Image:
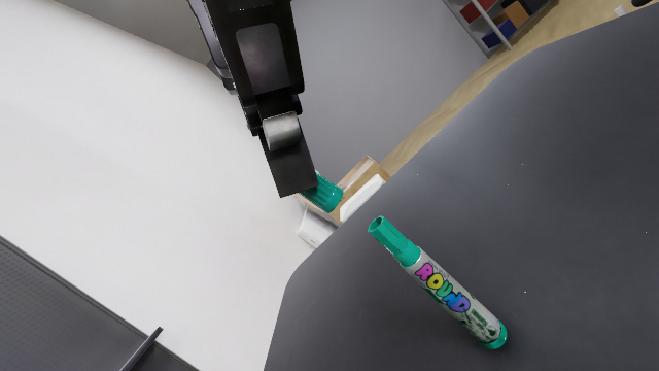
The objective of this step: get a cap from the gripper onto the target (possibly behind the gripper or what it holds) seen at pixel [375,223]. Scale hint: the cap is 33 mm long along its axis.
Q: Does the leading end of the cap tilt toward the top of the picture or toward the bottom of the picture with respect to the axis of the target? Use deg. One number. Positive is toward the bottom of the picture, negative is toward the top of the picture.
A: -8
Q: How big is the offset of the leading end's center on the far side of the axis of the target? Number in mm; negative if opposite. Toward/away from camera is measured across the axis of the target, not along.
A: +5.8
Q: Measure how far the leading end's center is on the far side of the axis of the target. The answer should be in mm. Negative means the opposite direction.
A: +5.8
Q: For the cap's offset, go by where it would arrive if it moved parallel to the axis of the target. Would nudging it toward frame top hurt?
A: No
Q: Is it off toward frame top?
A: No
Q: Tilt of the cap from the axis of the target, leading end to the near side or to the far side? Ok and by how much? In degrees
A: 3° to the far side
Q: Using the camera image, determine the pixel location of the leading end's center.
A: (335, 201)
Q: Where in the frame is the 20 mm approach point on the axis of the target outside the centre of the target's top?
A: (352, 201)
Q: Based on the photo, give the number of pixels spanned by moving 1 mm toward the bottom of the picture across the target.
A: 1.7
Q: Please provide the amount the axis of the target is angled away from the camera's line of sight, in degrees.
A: 66
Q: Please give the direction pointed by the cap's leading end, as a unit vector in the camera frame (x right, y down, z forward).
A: [0.80, 0.56, 0.22]
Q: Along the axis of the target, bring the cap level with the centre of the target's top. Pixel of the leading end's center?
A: (365, 229)
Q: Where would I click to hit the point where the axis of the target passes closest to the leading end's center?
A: (344, 194)
